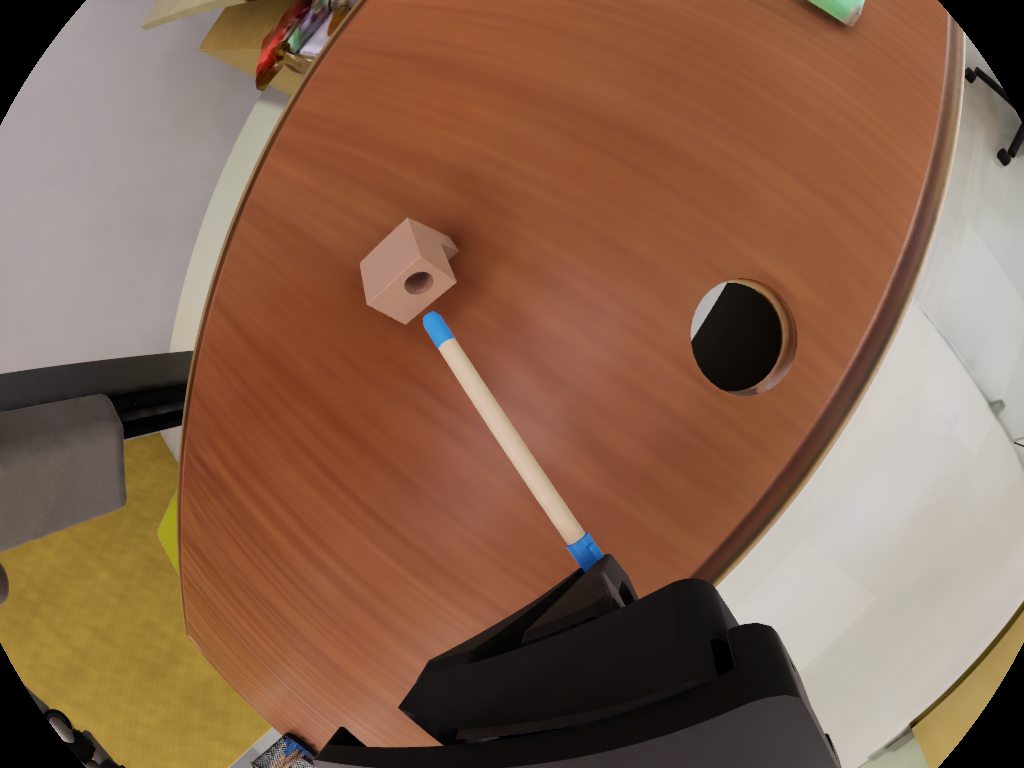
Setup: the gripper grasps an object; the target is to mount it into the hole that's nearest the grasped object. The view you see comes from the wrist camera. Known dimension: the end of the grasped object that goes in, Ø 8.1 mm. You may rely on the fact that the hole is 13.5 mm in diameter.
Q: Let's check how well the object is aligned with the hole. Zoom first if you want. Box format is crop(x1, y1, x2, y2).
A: crop(360, 220, 520, 380)
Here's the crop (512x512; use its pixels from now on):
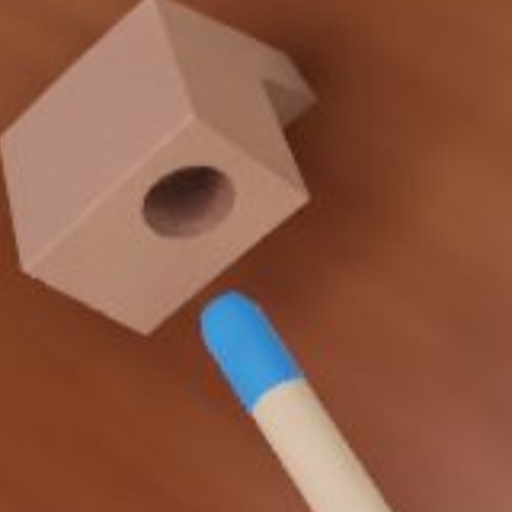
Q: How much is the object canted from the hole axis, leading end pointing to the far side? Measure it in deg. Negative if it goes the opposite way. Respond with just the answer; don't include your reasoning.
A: -15
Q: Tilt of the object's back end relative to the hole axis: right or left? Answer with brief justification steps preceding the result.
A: Leading end at (221, 307)
20 mm back along its center line: (302, 434)
If it were straight, that would be at (262, 430)
The difference has a component of 36.7 px right
At about 8.44 px/mm, that's 36.7 / 8.44 = 4.3 mm
Its back end leans asin(4.3 / 20) = 12° that way, so its leading end points left
=> Right
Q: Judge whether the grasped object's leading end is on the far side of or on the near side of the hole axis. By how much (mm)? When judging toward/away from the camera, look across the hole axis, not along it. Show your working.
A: Leading end at (221, 307), hole at (189, 203)
Gap along the axis ≈ 22.9 mm
Pushed straight in, it lands at (182, 189)
Its miss has a component of 14.6 px to the near side
Scale that way ≈ 5.21 px/mm
Offset = 14.6 / 5.21 = 2.8 mm
=> Near side, 2.8 mm
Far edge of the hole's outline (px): (199, 235)
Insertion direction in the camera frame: [-0.36, -0.81, 0.47]
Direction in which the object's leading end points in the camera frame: [-0.55, -0.81, 0.18]
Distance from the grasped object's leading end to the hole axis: 2.8 mm
